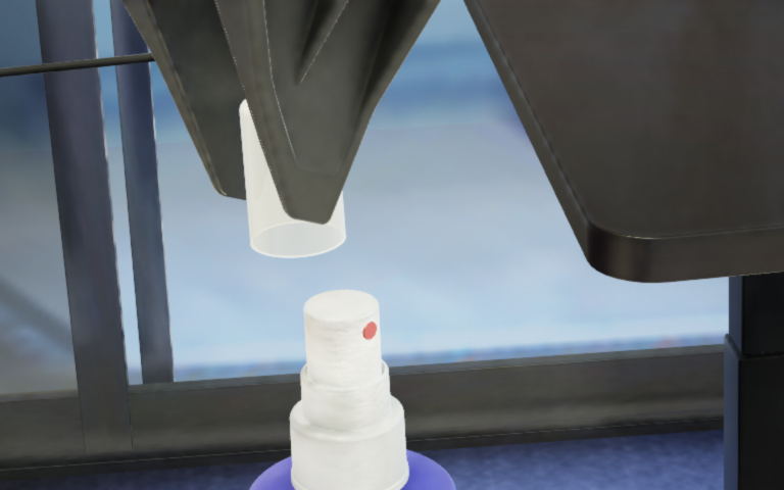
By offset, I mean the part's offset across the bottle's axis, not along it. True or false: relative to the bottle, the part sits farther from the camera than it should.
True
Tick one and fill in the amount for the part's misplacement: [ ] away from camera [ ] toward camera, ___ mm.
Away from camera, 7.2 mm
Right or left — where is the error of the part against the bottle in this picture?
Left
